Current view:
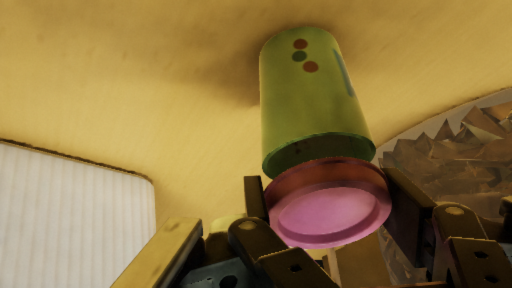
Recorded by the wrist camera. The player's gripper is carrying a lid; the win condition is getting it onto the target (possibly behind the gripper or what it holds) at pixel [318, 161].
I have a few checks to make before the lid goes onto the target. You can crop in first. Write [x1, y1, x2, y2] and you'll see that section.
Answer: [220, 60, 430, 270]
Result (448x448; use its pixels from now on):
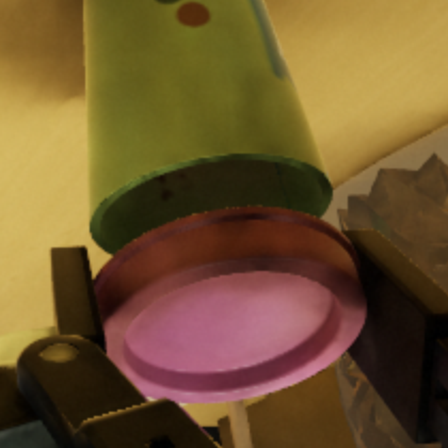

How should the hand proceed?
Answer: Tilt the lid's rear end 2° left and 12° away from the camera, pivoting on its leading end. Shift the lid 1 mm right and 3 mm towards the camera. Then push it straight on.
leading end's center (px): [221, 294]
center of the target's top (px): [210, 217]
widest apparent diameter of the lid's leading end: 276 px
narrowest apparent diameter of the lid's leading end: 151 px
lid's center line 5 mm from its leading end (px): [226, 317]
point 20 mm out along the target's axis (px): [229, 319]
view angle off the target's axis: 64°
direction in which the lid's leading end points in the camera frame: [-0.09, -0.74, 0.67]
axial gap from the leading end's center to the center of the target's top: 14 mm
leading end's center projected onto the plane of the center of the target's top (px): [208, 225]
